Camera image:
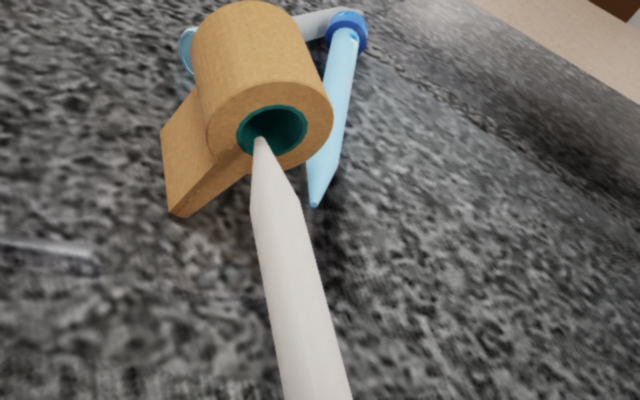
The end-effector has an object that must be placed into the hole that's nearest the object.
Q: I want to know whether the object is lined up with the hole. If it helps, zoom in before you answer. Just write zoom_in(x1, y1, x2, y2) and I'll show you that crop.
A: zoom_in(110, 60, 370, 320)
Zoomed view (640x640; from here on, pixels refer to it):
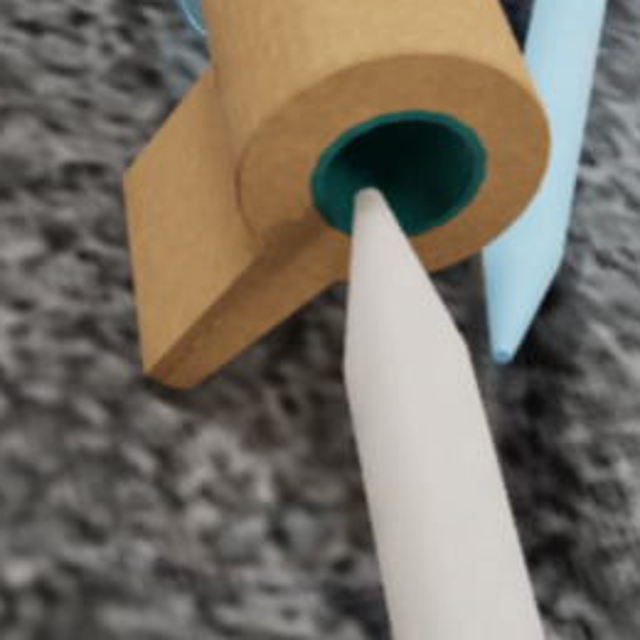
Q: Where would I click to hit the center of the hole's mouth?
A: x=399, y=179
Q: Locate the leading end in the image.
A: x=368, y=196
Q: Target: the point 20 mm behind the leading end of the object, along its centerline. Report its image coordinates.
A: x=401, y=345
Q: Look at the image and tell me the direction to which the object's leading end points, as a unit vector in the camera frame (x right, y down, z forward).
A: [-0.24, -0.85, 0.47]
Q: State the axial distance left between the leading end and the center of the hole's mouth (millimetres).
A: 1.8
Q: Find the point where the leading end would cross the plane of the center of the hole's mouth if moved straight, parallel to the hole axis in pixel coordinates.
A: x=364, y=185
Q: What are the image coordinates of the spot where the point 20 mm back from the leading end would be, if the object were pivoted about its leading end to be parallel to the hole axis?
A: x=406, y=333
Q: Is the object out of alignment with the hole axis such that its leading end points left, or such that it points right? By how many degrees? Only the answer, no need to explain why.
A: 2 degrees right
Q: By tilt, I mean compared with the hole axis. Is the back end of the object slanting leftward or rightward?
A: It slants leftward.
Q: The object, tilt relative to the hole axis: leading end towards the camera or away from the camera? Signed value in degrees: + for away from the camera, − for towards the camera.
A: -6
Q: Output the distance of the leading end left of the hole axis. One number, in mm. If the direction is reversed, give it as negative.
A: 4.0
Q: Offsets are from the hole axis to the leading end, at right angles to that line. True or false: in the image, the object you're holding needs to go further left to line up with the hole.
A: False
